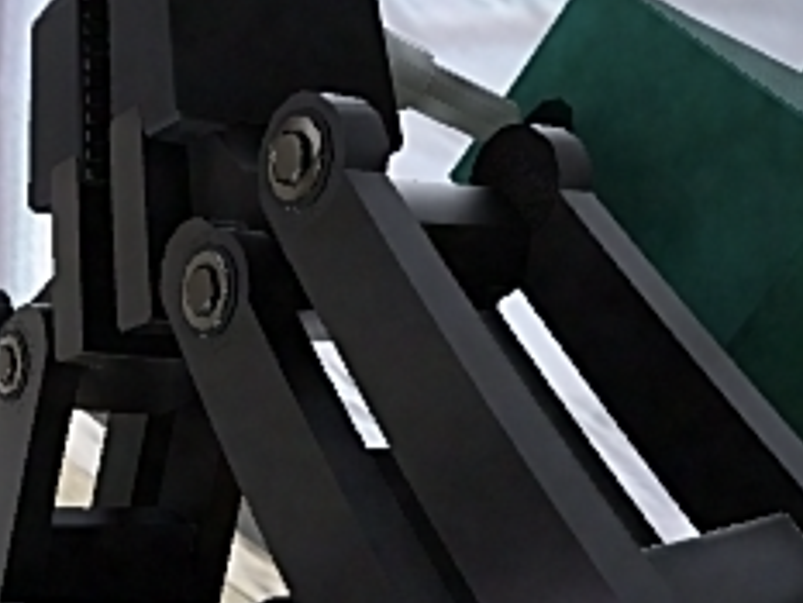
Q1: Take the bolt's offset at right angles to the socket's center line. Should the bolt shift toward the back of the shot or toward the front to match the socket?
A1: Toward the front
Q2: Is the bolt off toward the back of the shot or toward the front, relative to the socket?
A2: Toward the back
